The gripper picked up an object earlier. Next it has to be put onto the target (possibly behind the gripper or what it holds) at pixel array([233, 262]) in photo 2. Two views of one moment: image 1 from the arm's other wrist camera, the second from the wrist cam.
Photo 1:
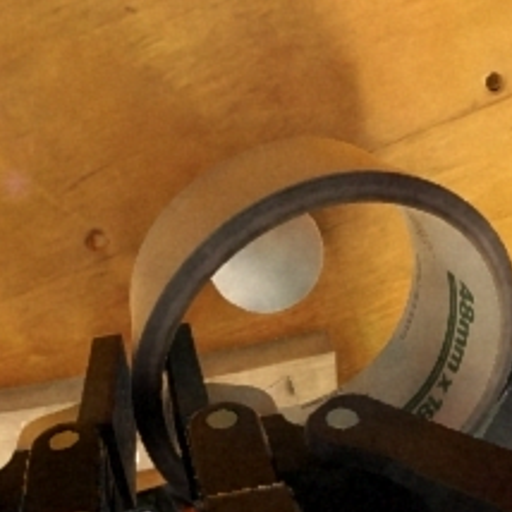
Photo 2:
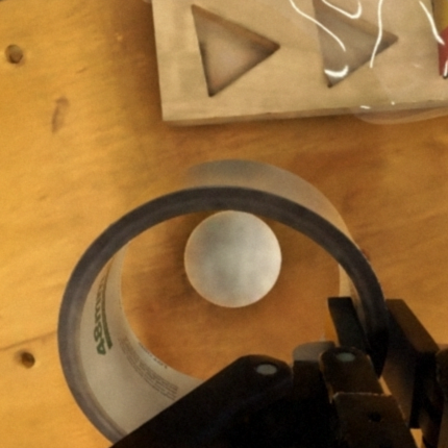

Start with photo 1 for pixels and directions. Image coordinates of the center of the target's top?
[276, 287]
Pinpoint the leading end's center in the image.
[291, 295]
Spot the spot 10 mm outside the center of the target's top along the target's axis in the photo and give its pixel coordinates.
[282, 307]
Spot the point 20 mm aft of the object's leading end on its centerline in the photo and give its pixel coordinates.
[312, 325]
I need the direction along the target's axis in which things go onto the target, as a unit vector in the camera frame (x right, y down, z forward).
[-0.10, -0.52, 0.85]
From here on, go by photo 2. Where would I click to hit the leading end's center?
[228, 285]
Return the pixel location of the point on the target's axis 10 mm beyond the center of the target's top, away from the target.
[233, 264]
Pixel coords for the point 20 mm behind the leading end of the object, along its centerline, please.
[224, 307]
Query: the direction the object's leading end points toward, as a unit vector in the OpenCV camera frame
[0.01, -0.35, 0.94]
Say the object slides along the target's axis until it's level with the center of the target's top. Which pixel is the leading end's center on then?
[228, 281]
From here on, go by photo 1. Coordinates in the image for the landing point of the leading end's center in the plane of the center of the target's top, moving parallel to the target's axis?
[281, 268]
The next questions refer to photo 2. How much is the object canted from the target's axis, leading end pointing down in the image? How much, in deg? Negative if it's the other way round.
-14
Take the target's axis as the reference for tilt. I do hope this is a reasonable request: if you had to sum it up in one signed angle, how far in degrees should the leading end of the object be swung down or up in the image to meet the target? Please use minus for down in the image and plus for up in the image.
-14°
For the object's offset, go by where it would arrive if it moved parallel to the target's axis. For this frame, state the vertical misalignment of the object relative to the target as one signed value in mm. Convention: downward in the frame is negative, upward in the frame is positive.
-7 mm
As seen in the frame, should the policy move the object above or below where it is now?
Above
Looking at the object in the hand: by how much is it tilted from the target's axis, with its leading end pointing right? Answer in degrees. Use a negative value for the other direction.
3
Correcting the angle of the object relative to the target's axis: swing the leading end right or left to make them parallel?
Left
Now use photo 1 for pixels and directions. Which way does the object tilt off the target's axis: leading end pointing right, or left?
Left
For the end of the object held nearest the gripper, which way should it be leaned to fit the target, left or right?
left
